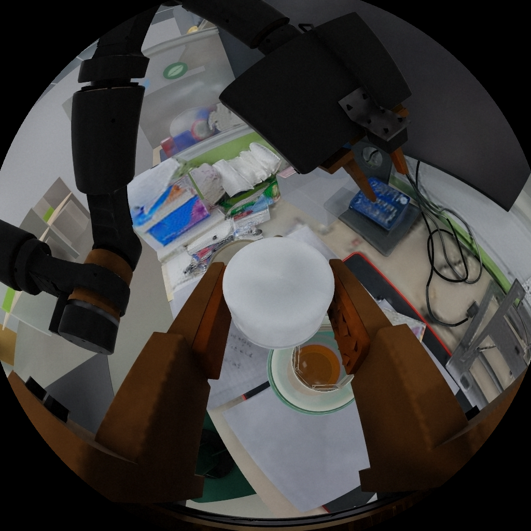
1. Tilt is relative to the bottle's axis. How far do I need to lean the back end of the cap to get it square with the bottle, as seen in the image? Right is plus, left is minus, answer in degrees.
-9°
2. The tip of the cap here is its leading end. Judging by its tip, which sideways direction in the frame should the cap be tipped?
Right
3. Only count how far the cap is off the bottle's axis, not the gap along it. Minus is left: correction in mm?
15.2 mm
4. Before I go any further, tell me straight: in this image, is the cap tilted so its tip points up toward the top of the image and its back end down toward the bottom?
No
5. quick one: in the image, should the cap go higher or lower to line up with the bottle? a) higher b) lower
b
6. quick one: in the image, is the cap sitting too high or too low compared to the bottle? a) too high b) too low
a
